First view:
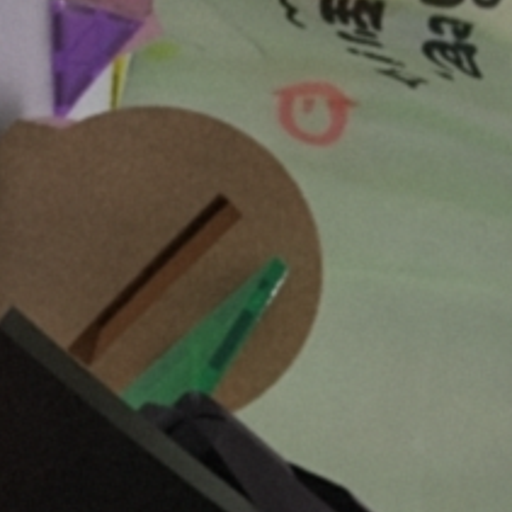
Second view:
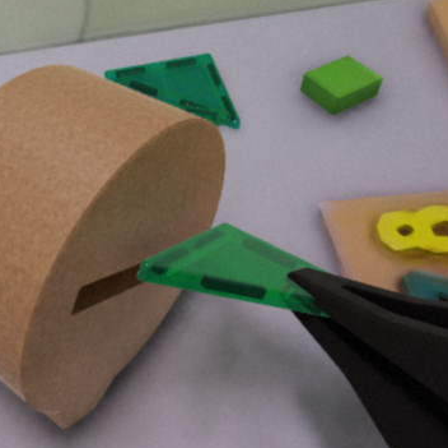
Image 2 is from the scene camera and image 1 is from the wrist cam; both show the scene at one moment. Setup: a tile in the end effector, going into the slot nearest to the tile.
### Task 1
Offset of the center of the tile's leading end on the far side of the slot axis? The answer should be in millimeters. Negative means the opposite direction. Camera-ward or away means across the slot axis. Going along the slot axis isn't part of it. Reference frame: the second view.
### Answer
-10

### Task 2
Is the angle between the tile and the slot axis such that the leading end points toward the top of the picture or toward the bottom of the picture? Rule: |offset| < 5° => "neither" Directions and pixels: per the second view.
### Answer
neither

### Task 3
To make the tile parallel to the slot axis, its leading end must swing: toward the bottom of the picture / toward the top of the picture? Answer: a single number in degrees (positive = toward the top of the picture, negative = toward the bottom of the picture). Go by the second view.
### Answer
1

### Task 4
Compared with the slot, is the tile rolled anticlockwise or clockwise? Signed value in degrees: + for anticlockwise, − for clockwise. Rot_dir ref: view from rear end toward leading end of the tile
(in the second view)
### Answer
-1

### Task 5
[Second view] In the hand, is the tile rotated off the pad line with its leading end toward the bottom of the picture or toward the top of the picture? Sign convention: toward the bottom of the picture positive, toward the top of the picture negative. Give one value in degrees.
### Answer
1

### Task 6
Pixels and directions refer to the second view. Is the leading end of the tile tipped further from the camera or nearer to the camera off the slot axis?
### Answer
nearer

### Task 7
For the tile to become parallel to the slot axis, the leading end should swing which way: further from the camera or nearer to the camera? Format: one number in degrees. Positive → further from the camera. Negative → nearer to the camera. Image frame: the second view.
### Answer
3

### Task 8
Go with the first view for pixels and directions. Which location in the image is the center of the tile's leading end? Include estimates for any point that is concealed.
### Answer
(198, 333)

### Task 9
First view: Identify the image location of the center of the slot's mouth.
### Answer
(149, 285)

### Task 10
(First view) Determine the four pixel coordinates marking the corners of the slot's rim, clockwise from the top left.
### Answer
(220, 192), (243, 215), (88, 368), (65, 349)

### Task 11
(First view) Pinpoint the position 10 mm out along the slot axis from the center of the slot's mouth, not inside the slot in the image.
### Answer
(148, 295)

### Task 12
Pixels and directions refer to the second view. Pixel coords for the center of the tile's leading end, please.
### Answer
(185, 245)

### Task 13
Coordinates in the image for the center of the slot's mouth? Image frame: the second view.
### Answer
(137, 275)

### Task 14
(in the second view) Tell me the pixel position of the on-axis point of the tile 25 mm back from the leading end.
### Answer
(256, 281)

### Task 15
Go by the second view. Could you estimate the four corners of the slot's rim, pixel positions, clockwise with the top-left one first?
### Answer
(80, 287), (188, 244), (179, 266), (70, 316)

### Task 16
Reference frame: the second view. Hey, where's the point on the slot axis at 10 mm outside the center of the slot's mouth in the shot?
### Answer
(160, 289)

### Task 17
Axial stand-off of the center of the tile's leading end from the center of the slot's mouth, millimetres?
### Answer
13 mm

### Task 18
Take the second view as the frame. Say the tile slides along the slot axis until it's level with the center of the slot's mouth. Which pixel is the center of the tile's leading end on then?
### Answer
(153, 227)

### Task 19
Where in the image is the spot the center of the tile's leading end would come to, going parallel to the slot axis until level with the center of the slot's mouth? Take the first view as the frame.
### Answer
(197, 318)

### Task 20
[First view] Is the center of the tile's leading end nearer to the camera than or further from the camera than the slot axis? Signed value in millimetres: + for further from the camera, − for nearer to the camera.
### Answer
12

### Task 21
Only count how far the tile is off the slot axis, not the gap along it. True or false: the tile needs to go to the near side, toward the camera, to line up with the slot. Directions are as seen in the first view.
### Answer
True
